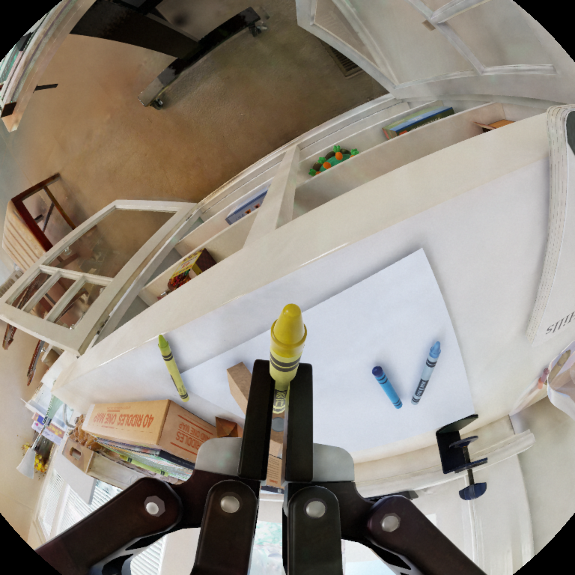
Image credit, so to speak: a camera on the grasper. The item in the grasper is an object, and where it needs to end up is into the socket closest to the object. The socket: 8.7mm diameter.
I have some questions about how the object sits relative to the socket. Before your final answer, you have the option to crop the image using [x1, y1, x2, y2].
[220, 350, 320, 450]
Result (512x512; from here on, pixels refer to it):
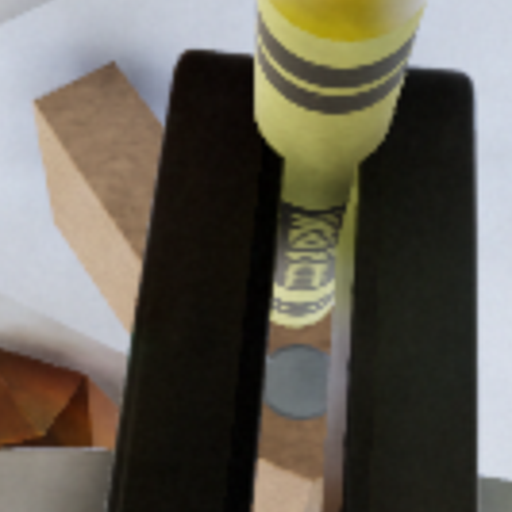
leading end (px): [294, 289]
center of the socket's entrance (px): [299, 381]
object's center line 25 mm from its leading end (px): [303, 232]
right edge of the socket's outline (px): [336, 388]
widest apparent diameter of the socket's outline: 75 px
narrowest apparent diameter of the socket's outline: 66 px
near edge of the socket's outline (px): [293, 414]
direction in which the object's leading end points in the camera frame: [-0.07, 0.62, 0.78]
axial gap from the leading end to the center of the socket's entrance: 28 mm
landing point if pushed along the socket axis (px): [279, 379]
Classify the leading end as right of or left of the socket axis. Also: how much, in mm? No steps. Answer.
2 mm left
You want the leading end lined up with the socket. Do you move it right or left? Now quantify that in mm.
2 mm right
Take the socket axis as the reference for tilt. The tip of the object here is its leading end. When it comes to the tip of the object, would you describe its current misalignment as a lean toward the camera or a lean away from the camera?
Away
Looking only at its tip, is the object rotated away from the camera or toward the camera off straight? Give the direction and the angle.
Away from the camera, 13°
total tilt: 13 degrees
